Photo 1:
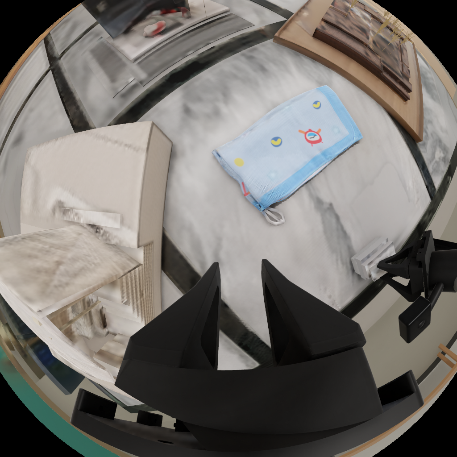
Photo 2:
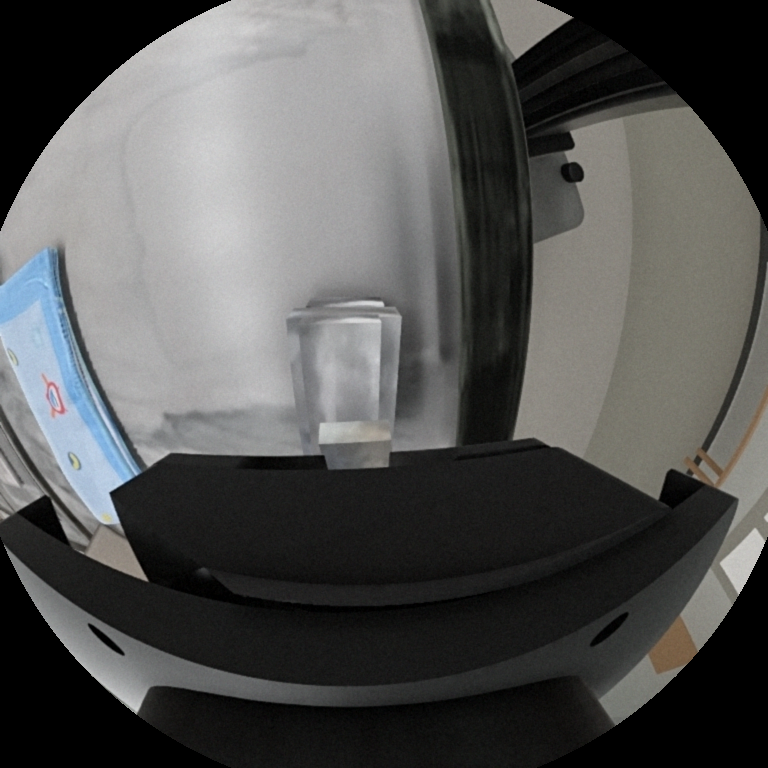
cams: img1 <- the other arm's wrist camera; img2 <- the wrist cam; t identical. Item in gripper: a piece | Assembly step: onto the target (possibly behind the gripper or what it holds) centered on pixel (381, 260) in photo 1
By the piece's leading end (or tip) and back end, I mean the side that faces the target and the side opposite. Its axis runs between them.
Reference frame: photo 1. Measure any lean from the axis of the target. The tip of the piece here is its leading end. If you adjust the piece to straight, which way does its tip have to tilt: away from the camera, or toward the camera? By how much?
Toward the camera, 10 degrees
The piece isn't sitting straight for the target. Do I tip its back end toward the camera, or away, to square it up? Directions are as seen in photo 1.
Away
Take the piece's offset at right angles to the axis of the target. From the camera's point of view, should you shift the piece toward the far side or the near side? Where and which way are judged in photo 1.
The far side
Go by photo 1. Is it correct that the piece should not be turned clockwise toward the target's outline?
No
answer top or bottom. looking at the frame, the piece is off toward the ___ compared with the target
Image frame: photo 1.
bottom
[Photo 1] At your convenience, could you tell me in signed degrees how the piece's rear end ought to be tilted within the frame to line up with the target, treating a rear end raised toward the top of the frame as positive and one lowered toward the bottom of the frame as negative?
+11°
